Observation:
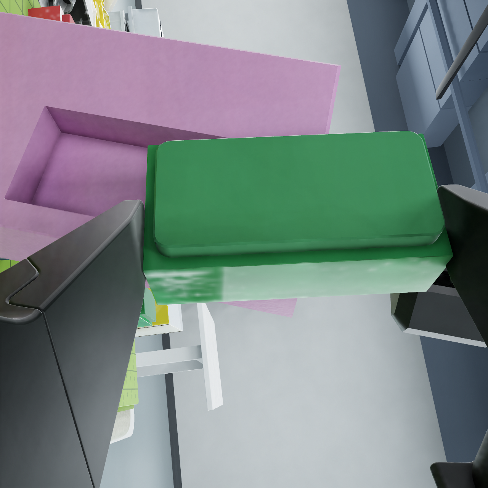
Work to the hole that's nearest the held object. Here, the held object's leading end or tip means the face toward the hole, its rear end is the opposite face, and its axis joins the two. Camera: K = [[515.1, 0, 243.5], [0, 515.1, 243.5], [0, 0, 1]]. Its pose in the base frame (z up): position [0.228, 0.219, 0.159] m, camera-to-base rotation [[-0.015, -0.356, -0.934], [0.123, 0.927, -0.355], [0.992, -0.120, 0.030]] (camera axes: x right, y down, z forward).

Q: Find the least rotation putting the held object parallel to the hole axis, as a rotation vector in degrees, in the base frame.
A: [0, 2, 5]
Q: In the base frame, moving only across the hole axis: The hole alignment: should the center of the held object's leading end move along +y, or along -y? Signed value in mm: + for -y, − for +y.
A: 33.0
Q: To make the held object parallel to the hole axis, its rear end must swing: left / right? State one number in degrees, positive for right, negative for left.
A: -2
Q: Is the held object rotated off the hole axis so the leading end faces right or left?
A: Left
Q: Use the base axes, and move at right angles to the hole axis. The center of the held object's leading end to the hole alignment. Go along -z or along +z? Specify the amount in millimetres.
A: -z, 40.9 mm
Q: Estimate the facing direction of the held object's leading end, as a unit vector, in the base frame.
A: [-0.99, 0.12, -0.03]
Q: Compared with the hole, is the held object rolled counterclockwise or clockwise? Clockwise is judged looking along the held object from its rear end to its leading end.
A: Counterclockwise
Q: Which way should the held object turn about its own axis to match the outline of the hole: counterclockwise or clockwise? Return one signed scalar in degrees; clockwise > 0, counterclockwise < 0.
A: 15
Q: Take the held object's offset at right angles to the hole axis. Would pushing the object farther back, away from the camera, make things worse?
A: No
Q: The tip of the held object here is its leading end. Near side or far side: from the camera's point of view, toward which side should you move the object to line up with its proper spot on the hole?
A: Far side
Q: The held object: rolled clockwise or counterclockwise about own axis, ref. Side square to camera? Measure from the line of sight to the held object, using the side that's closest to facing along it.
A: Counterclockwise
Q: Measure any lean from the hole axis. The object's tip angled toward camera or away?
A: toward
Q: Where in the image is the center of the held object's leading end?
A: (286, 238)
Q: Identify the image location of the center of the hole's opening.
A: (128, 169)
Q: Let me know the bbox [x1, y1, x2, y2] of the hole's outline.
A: [3, 105, 249, 241]
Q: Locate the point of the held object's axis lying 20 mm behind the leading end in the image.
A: (293, 194)
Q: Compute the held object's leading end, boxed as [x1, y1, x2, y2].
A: [156, 180, 427, 305]
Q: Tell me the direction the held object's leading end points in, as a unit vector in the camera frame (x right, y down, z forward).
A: [0.00, 0.47, 0.89]
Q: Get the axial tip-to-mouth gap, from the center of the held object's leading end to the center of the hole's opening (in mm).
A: 12.7 mm
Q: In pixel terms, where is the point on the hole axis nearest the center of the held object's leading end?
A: (118, 145)
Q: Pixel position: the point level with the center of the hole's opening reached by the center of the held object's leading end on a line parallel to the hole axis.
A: (283, 257)
